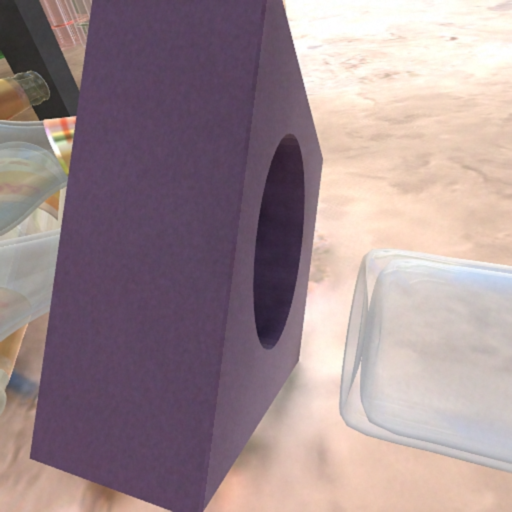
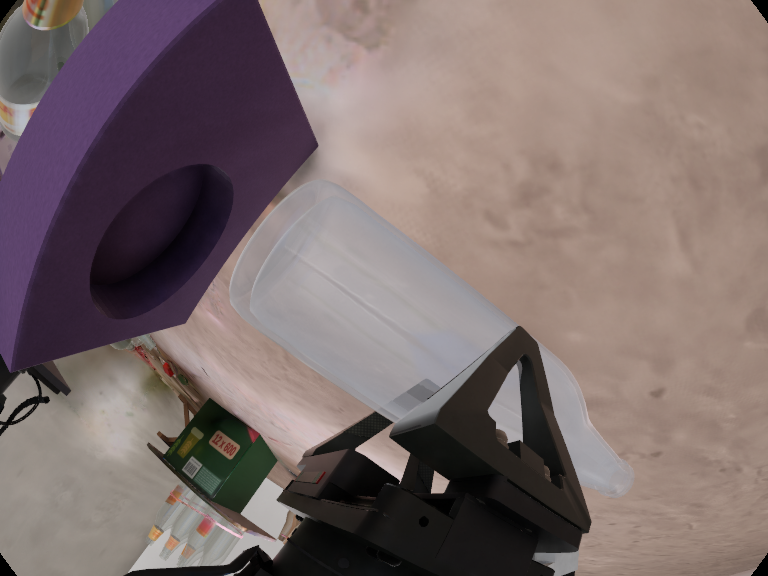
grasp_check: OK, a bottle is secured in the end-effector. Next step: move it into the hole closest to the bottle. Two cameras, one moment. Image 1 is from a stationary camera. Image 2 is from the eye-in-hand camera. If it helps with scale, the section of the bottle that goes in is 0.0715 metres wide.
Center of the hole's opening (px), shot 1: [285, 244]
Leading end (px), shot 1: [351, 331]
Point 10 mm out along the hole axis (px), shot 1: [314, 246]
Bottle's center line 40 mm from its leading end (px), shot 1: [460, 354]
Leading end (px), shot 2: [276, 240]
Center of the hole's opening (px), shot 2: [167, 247]
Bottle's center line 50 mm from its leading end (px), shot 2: [366, 307]
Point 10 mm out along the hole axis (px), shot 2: [182, 263]
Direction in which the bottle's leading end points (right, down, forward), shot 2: [-0.80, -0.59, -0.09]
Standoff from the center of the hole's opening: 25.8 mm
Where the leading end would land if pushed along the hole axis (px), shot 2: [237, 206]
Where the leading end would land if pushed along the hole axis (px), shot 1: [288, 320]
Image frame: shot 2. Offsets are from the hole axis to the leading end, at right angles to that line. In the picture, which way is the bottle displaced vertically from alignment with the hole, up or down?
Up
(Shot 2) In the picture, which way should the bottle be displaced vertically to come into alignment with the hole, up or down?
Down
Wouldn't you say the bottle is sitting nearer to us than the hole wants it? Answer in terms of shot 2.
No
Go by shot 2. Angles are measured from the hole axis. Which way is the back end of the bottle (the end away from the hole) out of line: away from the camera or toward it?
Away from the camera
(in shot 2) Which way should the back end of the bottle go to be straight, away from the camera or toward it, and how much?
Toward the camera, 2 degrees.
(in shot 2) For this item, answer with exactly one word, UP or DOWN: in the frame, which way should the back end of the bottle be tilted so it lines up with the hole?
DOWN
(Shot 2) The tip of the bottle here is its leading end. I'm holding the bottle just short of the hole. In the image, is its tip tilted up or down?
Down
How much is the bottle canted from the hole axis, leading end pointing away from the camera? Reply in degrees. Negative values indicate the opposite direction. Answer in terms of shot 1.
-3
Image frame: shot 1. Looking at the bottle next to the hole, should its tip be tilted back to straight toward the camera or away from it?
Its tip should be tilted back away from the camera.
